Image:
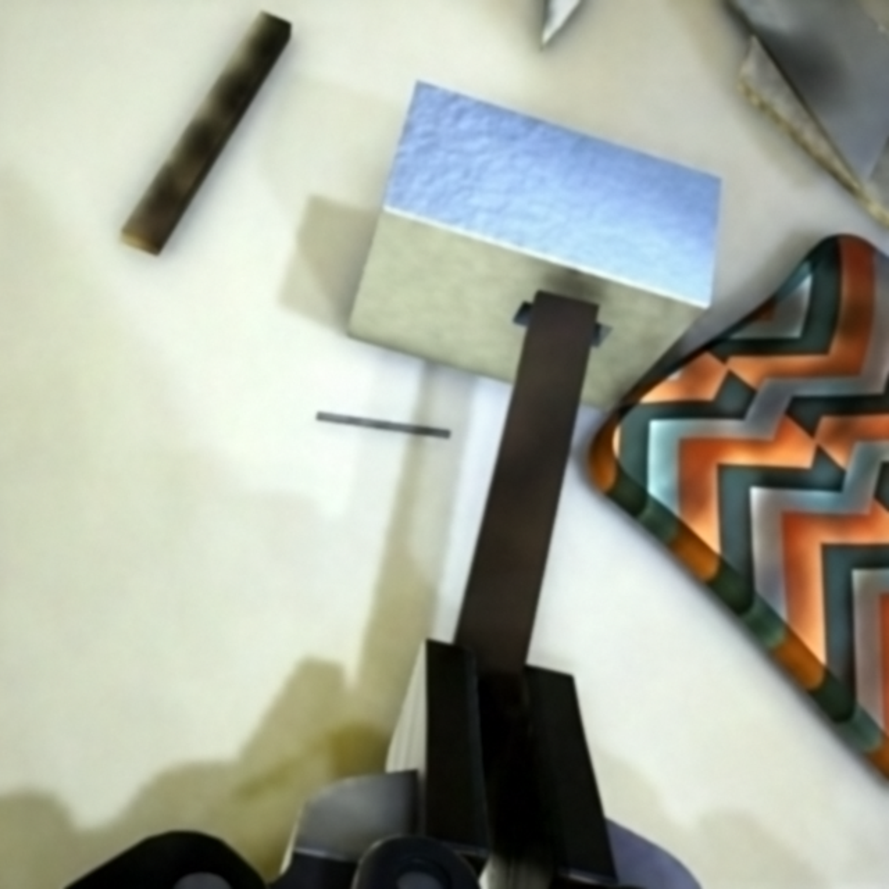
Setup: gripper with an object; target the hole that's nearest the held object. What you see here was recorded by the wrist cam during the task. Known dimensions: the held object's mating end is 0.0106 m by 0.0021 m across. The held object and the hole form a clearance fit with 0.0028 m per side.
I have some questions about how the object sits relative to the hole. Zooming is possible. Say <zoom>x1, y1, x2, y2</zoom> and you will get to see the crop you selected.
<zoom>440, 240, 820, 620</zoom>
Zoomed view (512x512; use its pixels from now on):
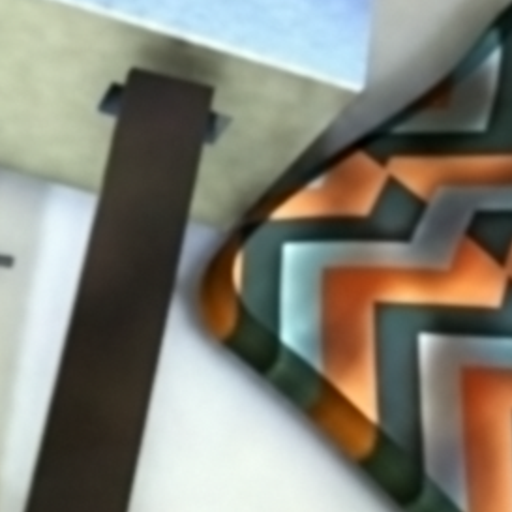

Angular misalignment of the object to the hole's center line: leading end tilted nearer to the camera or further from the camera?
Nearer

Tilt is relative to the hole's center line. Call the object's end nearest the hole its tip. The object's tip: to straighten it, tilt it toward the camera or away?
Away, by 6°.

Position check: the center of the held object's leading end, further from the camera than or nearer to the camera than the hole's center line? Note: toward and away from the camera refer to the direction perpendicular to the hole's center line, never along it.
Nearer

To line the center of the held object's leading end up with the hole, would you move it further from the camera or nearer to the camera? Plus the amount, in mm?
Further, 10 mm

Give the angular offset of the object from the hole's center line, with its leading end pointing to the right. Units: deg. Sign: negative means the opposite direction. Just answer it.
2

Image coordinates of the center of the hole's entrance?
[163, 114]

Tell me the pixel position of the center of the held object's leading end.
[171, 78]

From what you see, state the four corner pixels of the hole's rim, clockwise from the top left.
[112, 81], [234, 117], [212, 145], [94, 111]

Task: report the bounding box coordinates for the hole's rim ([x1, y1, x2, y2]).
[94, 81, 234, 145]

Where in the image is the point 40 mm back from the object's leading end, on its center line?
[103, 397]

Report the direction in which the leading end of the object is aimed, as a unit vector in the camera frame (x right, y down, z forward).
[0.22, -0.93, 0.30]

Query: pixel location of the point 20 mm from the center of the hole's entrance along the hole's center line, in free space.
[140, 254]

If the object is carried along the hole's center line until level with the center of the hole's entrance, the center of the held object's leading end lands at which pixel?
[172, 70]
